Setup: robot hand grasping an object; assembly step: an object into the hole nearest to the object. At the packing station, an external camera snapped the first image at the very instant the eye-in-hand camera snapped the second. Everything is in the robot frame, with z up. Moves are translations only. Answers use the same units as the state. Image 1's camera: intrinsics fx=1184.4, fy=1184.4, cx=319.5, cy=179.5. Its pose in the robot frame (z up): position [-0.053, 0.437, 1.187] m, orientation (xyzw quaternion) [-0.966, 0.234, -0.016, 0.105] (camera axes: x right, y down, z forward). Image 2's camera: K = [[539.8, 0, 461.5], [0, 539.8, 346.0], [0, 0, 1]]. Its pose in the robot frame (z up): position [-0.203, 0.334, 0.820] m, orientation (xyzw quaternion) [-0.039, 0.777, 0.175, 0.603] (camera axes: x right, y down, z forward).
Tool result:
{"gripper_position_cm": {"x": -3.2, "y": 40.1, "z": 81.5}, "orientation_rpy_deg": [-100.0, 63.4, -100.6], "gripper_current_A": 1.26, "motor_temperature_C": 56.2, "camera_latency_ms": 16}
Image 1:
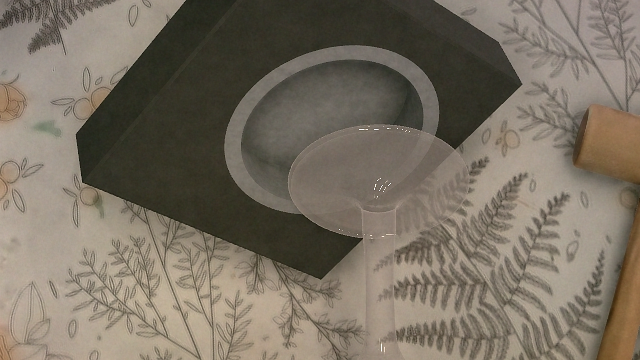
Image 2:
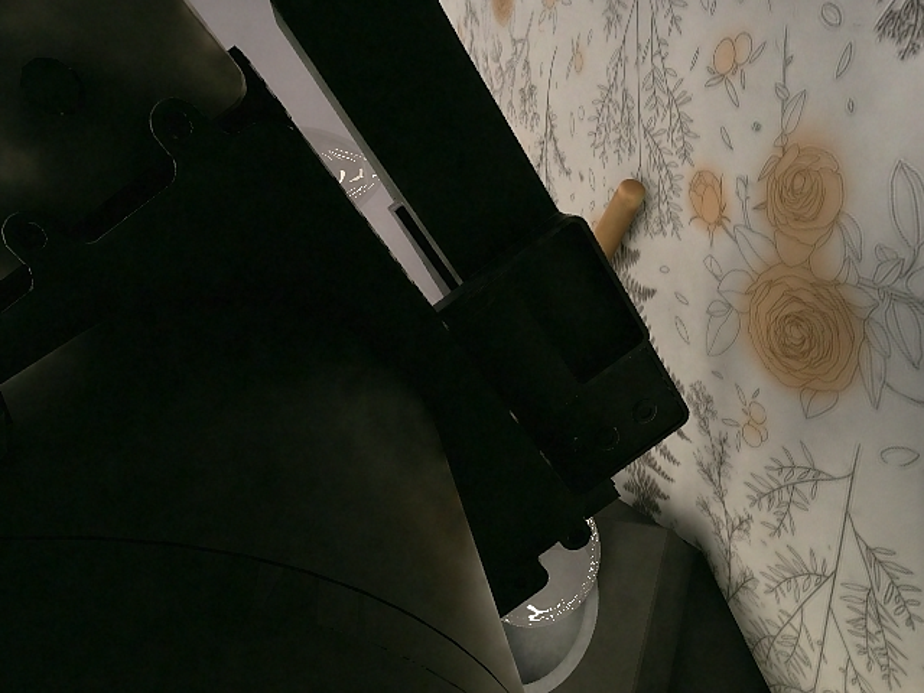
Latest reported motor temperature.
56.2 C
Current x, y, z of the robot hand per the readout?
{"x": -3.2, "y": 40.1, "z": 81.5}
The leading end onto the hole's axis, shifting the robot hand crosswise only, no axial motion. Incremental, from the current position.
{"x": -0.9, "y": 1.3, "z": 1.7}
